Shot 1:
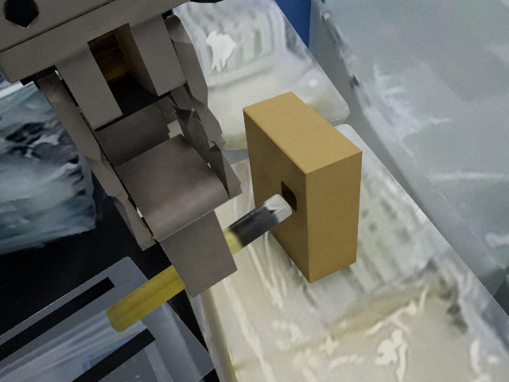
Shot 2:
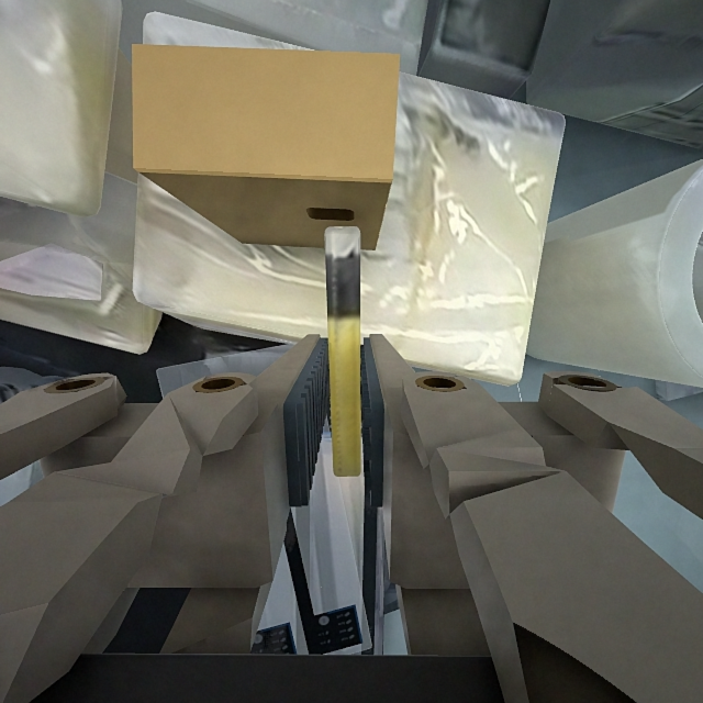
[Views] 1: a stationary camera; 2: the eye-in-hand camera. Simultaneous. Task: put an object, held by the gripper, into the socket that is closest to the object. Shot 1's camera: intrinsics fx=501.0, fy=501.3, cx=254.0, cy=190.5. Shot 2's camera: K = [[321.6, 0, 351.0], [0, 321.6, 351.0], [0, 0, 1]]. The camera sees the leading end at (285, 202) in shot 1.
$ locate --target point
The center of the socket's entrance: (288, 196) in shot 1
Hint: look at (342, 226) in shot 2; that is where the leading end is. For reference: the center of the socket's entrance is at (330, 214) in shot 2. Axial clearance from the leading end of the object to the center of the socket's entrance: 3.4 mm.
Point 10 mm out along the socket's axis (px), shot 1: (267, 204)
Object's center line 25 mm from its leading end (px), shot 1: (235, 237)
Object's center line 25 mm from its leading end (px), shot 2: (344, 314)
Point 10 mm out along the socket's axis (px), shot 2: (329, 250)
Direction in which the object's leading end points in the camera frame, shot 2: [-0.01, -0.95, -0.32]
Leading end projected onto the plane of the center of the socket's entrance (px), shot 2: (343, 214)
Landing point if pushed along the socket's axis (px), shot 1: (292, 199)

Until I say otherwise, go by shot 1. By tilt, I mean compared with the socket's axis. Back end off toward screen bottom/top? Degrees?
Toward screen bottom, 12°

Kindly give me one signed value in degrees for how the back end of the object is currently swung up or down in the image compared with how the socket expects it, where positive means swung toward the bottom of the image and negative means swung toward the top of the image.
+12°

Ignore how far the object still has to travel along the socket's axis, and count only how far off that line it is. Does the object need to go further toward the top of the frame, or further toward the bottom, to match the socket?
Further toward the top

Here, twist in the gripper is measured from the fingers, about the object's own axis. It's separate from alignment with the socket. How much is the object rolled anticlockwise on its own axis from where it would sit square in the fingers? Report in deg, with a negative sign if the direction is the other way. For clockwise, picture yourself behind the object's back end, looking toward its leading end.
0

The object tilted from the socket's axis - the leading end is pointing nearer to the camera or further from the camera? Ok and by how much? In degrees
Nearer, 7°

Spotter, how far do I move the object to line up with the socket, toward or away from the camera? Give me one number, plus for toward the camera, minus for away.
-2.9 mm
